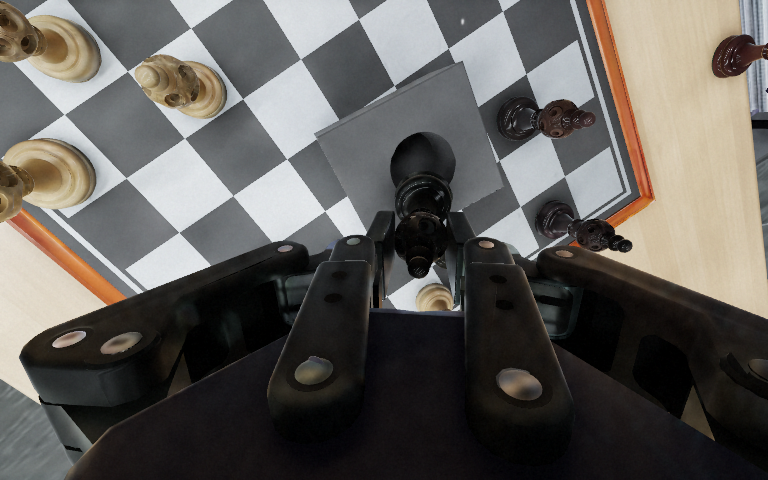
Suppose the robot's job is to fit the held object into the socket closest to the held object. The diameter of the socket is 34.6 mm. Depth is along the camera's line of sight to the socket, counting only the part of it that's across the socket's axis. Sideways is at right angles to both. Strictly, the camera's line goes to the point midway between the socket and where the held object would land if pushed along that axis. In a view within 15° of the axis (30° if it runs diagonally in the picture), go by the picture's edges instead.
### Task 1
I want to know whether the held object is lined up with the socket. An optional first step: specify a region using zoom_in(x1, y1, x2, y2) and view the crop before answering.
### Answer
zoom_in(330, 50, 620, 340)
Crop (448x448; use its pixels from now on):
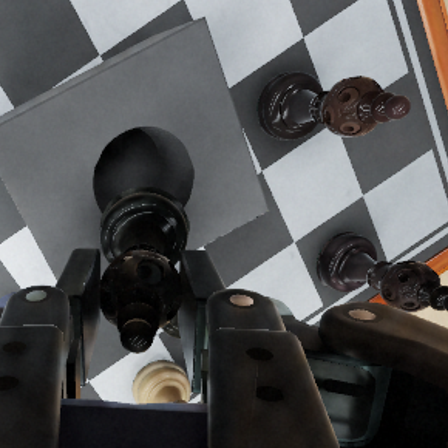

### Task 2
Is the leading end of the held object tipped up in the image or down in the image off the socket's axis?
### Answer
up

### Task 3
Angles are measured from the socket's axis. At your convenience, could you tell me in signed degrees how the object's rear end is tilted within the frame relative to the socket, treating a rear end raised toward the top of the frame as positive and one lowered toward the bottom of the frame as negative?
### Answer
-16°

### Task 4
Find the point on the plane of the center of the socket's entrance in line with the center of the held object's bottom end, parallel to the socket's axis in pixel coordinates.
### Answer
(137, 224)

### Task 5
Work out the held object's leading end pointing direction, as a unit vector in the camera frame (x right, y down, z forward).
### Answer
[0.11, -0.47, 0.88]

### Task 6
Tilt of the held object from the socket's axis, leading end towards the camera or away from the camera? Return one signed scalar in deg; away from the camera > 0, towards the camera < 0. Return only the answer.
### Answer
12

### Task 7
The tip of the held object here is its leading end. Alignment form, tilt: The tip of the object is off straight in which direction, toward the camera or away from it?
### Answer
The tip is off straight by 12° away from the camera.

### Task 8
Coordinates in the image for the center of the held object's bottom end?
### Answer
(144, 229)

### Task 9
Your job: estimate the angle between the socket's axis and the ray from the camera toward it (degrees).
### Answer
20°

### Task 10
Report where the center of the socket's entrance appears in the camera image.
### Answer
(144, 181)

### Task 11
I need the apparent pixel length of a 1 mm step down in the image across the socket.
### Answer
3.1
